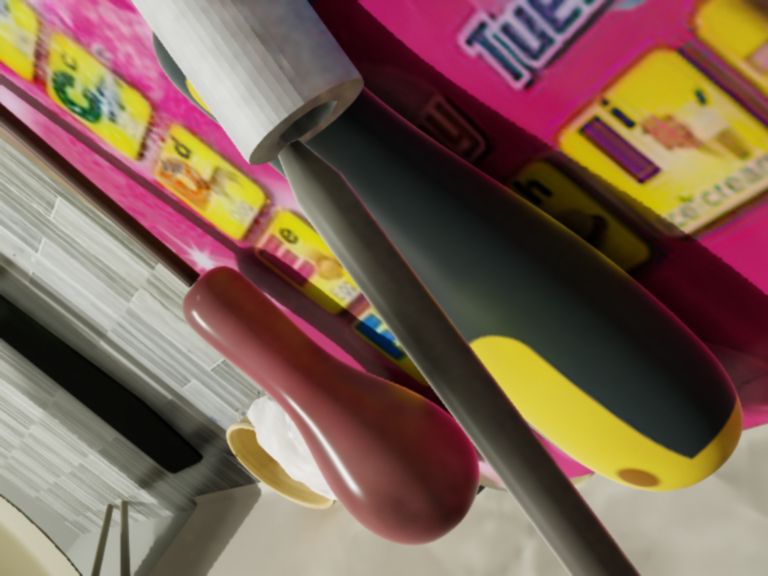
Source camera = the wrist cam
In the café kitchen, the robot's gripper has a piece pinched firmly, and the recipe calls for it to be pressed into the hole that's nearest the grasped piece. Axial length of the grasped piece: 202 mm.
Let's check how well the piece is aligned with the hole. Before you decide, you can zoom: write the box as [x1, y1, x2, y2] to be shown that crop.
[200, 80, 480, 360]
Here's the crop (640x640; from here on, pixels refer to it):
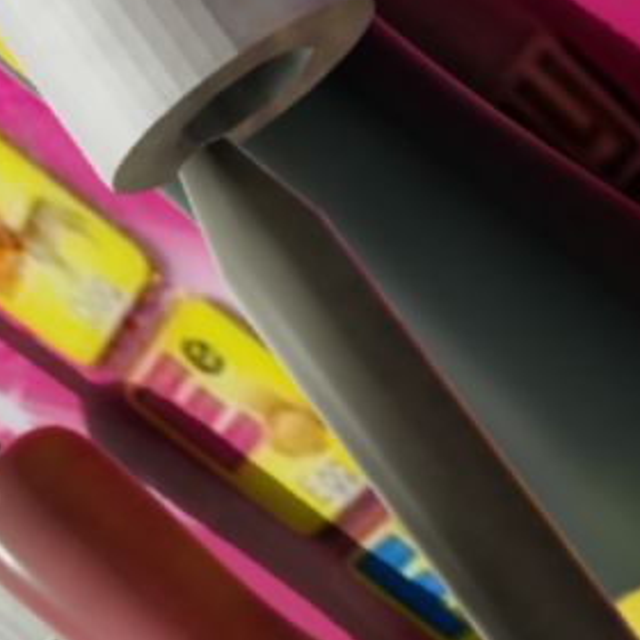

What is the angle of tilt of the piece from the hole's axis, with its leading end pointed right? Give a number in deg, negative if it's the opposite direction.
-1

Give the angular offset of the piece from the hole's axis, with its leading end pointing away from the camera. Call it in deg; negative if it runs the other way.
3

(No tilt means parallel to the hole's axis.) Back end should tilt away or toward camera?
away

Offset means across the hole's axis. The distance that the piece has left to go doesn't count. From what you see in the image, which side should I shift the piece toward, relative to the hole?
The right
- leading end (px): [203, 155]
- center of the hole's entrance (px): [244, 98]
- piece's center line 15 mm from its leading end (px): [375, 387]
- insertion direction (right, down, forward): [-0.58, -0.81, 0.02]
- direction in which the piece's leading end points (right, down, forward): [-0.59, -0.80, 0.07]
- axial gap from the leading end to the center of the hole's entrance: 0.10 cm
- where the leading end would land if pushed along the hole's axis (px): [192, 139]
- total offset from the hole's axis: 0.35 cm
